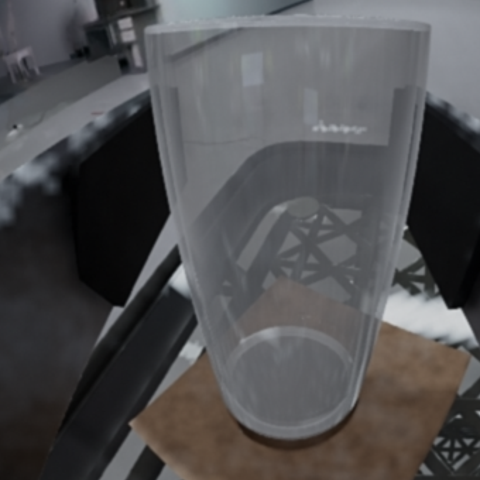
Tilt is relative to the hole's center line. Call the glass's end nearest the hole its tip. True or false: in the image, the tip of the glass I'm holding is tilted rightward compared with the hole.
False
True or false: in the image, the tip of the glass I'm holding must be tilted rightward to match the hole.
True
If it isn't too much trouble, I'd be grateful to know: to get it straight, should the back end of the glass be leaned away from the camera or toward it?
Toward
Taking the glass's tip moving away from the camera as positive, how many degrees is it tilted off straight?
-7°
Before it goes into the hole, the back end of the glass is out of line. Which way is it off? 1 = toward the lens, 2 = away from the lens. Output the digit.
2
